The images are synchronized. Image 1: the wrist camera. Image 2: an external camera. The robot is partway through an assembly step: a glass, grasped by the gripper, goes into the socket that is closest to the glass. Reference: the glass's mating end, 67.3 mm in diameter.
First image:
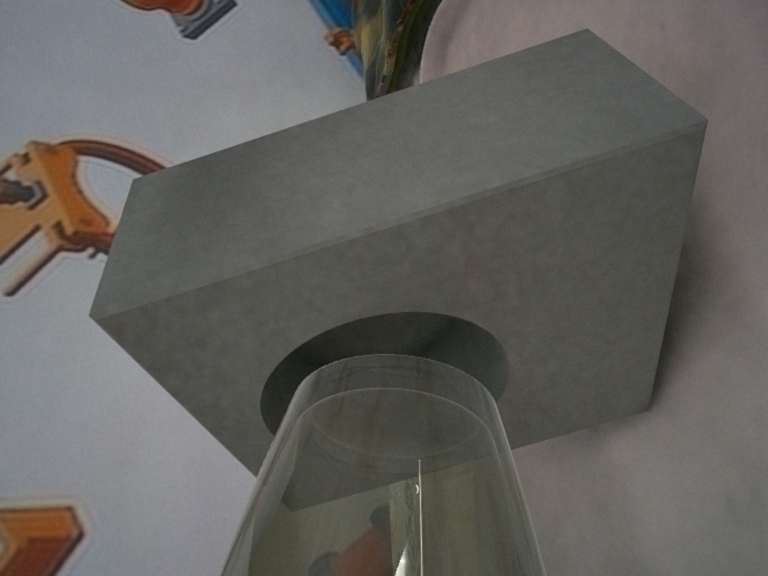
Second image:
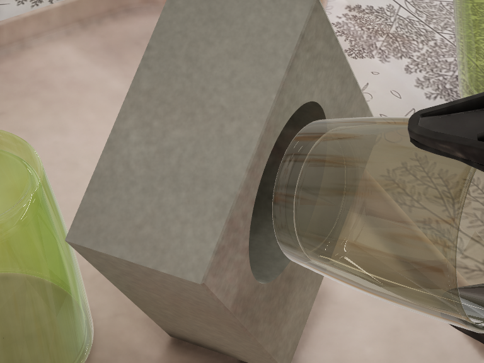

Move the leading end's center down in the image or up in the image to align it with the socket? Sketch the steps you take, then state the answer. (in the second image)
Leading end at [310, 191], socket at [289, 192]
Gap along the axis ≈ 7.0 mm
Pushed straight in, it lands at [293, 186]
Its miss has a component of 7.3 px up in the image
Scale that way ≈ 2.68 px/mm
Offset = 7.3 / 2.68 = 2.7 mm
=> down

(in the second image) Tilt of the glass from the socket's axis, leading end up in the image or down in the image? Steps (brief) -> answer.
Leading end at [310, 191]
50 mm back along its center line: [429, 213]
If it were straight, that would be at [436, 228]
The difference has a component of 12.6 px up in the image
At about 2.78 px/mm, that's 12.6 / 2.78 = 4.5 mm
Its tail end leans asin(4.5 / 50) = 5° that way, so its leading end points down in the image
=> down

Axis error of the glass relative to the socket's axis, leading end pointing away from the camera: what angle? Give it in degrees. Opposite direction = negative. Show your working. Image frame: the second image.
If it were straight, the glass would be seen about 72° from end-on
It's seen about 60° from end-on
Its tail end leans 72 - 60 = 12° closer to the camera, so its leading end points farther from the camera
=> 12

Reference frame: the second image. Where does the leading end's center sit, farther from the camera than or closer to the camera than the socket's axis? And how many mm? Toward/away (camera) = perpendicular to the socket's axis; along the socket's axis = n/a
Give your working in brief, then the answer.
The second image: leading end at [310, 191], socket at [289, 192]
The first image: leading end at [394, 412], socket at [388, 398]
Let g be the gap along the axis, d the offset away from the second image's camera, and s the offset downward in the second image
s ≈ -2.7 mm
In the second image it looks 7.3 mm out along the axis: 0.95 g + 0.32 d = 7.3
In the first image it looks 1.0 mm across the axis (right is positive): 0.92 d + 0.39 s = 1.0
Solving: g = 6.9 mm, d = 2.2 mm
=> farther, 2.2 mm
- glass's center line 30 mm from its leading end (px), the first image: [387, 528]
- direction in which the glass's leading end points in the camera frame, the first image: [0.07, -0.72, 0.69]
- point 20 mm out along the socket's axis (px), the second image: [339, 207]
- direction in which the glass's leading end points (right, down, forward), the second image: [-0.83, -0.15, 0.54]
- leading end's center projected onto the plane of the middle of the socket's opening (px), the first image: [390, 391]

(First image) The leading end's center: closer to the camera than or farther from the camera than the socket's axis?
closer
